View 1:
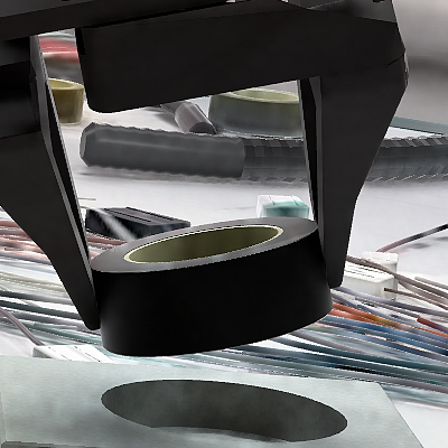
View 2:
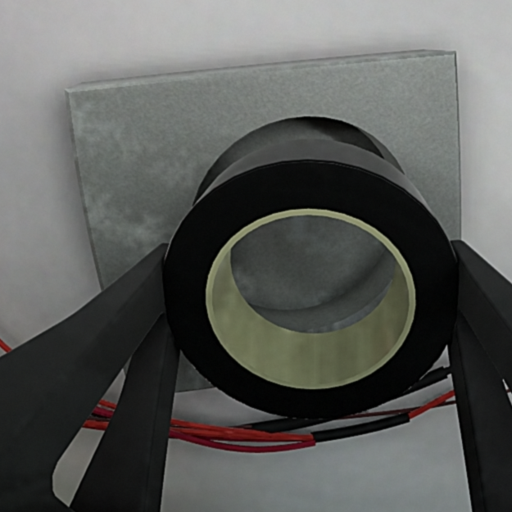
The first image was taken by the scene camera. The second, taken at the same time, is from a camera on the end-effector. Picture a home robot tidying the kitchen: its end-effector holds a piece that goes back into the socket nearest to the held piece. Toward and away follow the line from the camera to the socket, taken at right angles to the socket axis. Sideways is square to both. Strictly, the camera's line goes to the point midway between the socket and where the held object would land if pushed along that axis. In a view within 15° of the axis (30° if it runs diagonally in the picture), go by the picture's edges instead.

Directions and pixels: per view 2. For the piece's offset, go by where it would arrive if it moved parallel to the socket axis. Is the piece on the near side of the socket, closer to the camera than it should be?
Yes
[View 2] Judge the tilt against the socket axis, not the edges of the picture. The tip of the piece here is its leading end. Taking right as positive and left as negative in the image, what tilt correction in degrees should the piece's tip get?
-13°
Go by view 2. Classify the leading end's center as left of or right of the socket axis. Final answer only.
left
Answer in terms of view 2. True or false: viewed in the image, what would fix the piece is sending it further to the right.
True
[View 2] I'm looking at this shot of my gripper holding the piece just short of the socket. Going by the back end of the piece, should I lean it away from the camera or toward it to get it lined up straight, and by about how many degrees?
Away from the camera, 8°
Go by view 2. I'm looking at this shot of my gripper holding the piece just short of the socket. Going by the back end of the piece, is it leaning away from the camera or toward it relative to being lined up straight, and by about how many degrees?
Toward the camera, 8°
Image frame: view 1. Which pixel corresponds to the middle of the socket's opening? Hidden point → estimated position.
(224, 409)
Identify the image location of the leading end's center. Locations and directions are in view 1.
(217, 326)
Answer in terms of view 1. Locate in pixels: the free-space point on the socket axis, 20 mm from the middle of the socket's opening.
(232, 330)
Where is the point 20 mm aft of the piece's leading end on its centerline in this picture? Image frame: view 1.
(204, 247)
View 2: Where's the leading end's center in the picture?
(312, 263)
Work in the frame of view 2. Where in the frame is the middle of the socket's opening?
(306, 231)
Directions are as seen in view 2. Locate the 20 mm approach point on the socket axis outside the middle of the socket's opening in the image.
(327, 261)
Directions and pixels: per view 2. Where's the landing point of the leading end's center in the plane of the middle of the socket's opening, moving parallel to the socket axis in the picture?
(293, 231)
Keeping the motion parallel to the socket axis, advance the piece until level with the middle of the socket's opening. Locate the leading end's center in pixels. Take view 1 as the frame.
(209, 408)
